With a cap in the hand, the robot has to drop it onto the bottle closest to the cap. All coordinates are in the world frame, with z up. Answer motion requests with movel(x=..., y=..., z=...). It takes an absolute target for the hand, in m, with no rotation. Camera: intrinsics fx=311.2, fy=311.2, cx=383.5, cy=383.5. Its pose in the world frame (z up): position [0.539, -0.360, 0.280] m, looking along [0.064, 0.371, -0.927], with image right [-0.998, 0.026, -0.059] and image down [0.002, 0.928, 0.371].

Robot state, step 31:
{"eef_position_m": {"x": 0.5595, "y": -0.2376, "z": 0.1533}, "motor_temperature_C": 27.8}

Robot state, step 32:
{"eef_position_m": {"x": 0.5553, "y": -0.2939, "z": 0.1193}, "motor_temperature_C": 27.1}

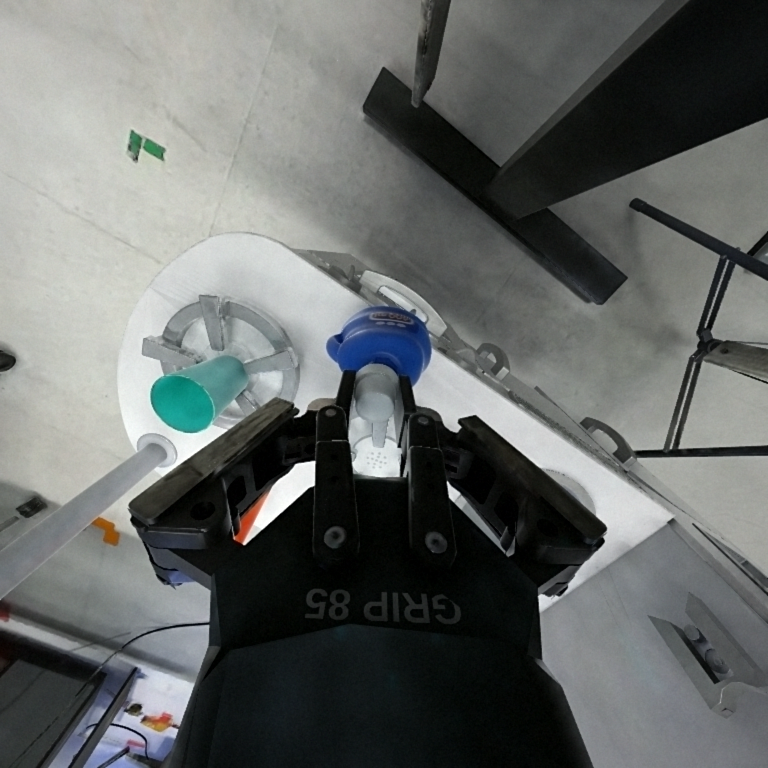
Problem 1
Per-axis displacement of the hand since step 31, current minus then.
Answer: {"x": -0.0042, "y": -0.0563, "z": -0.0340}
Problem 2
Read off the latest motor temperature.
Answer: 27.1 C
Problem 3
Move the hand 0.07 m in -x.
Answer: movel(x=0.4853, y=-0.2939, z=0.1193)
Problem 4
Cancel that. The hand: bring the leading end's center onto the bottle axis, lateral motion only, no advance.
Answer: movel(x=0.5534, y=-0.2942, z=0.1193)
